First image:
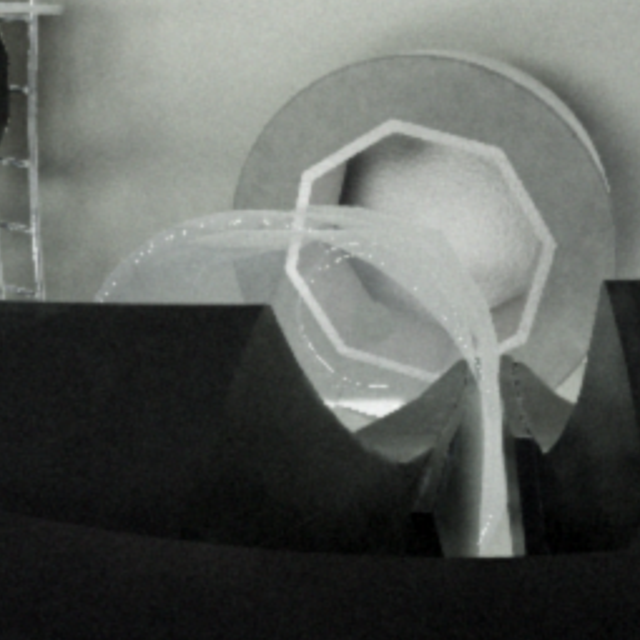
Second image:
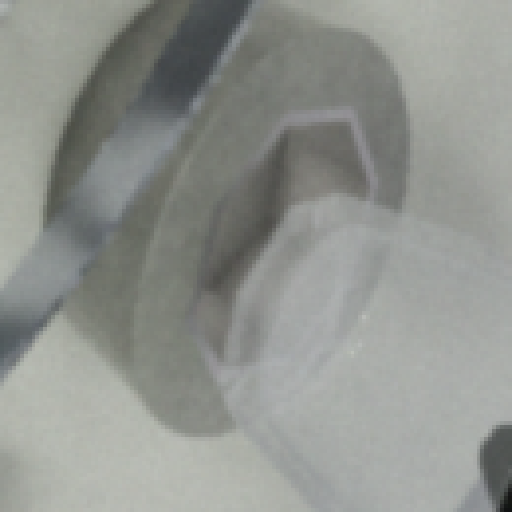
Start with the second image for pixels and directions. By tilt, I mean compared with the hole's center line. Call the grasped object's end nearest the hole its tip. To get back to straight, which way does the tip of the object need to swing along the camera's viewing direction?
Away from the camera
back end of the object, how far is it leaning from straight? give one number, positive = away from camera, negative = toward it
+3°
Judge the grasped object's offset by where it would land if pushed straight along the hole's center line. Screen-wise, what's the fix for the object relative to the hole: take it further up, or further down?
Take it further up on the screen.
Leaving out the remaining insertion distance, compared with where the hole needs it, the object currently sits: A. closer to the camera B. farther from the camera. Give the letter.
A
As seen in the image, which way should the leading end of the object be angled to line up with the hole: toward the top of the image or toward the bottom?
top
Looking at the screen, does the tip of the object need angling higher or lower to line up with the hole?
Higher
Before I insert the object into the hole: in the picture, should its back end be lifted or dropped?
Dropped
